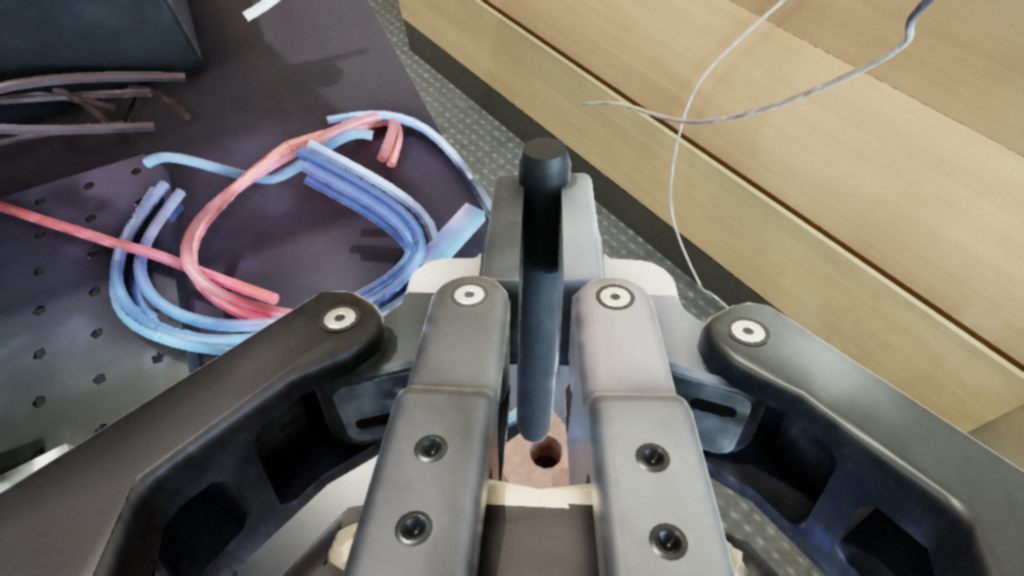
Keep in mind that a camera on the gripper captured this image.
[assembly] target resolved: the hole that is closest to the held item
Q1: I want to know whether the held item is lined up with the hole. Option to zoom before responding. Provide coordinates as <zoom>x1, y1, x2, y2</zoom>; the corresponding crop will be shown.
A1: <zoom>420, 330, 610, 520</zoom>
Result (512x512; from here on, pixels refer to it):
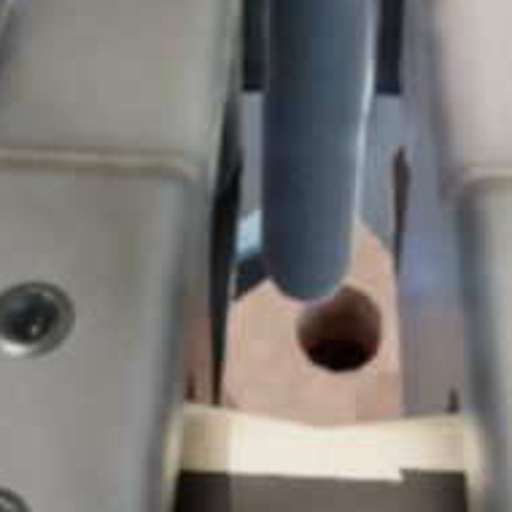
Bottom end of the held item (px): (306,269)
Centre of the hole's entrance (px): (339,327)
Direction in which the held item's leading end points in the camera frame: [0.00, 0.74, 0.68]
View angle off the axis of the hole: 16°
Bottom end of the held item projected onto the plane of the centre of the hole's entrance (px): (307,342)
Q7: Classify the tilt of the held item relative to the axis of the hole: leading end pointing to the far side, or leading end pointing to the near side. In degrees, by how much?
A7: Near side, 16°
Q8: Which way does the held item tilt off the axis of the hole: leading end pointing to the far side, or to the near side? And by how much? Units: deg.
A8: Near side, 16°
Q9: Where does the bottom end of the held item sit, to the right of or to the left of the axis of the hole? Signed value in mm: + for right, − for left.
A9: -4
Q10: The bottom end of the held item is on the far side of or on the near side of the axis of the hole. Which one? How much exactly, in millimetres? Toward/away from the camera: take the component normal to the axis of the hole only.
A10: Near side, 2 mm
